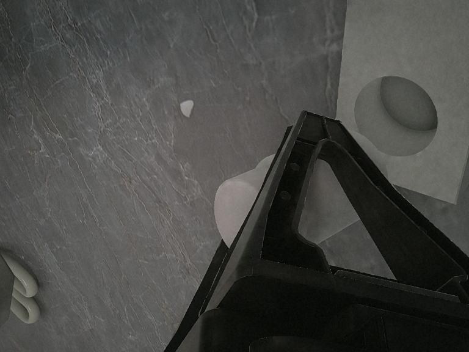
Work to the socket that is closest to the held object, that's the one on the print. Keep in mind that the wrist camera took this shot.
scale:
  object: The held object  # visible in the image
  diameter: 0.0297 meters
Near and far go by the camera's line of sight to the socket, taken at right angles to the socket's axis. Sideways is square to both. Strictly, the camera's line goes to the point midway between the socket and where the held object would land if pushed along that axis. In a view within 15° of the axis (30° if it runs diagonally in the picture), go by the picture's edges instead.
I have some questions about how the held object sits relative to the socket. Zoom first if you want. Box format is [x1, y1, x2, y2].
[229, 40, 469, 280]
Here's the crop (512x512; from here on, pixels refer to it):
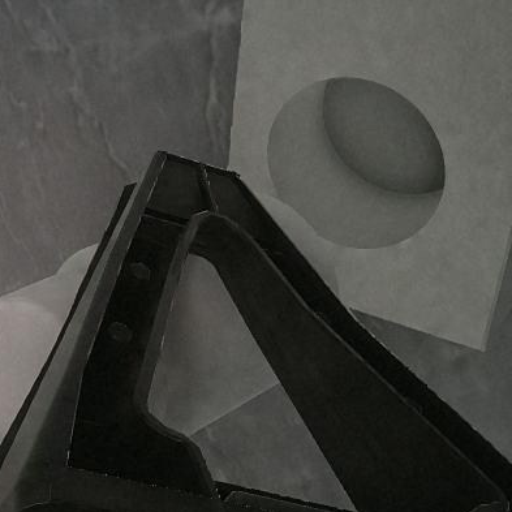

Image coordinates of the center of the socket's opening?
[352, 165]

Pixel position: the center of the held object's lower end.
[263, 280]

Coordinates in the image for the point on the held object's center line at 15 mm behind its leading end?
[203, 309]

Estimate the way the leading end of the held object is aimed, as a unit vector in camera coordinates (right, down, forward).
[0.73, -0.29, 0.62]

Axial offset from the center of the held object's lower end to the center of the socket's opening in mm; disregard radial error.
35.7 mm

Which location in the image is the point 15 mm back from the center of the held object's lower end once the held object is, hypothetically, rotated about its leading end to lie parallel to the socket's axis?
[218, 324]

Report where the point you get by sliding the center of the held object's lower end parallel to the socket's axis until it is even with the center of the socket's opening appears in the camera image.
[350, 191]

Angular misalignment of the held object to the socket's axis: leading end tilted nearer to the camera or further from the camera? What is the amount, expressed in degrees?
1° nearer

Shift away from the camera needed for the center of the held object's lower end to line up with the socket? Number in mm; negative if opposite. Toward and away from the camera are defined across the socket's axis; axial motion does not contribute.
-4.0

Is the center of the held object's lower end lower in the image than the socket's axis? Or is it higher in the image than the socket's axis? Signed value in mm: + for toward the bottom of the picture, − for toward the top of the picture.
+3.0

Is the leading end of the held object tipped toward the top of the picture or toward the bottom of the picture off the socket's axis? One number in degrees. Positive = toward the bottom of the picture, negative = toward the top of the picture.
+12

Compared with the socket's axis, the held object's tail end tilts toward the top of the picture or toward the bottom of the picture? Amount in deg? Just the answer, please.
12° up
